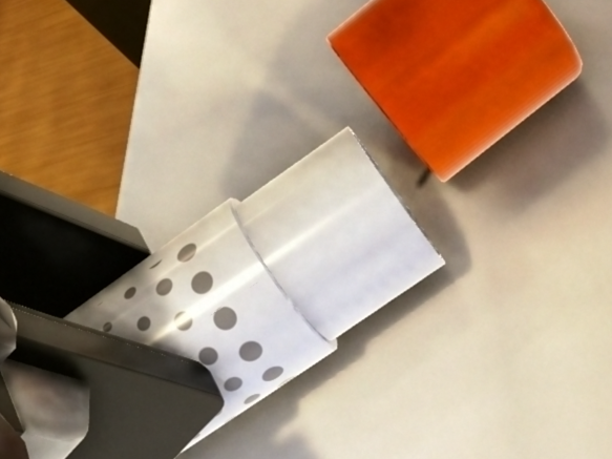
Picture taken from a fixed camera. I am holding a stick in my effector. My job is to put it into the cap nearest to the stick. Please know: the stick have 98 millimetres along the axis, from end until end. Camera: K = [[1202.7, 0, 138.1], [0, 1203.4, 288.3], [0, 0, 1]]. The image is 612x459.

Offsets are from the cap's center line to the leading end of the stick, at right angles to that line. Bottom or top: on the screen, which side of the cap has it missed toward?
bottom

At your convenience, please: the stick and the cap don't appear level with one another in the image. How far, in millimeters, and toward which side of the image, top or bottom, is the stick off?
Toward the bottom, 10.5 mm

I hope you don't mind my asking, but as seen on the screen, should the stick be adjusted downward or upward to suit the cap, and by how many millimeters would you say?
Upward, 10.5 mm

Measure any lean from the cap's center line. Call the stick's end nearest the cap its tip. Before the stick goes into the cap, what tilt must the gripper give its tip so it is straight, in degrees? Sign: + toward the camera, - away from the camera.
+2°

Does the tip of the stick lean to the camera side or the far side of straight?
It leans to the far side, by 2°.

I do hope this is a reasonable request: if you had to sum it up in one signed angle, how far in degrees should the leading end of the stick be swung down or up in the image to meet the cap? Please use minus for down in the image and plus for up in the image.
+3°

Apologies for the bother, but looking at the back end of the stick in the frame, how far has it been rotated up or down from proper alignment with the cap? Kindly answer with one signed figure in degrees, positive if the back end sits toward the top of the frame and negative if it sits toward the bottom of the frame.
+3°

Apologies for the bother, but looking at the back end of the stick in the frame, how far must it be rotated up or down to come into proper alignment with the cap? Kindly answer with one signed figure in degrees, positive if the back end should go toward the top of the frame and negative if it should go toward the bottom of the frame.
-3°
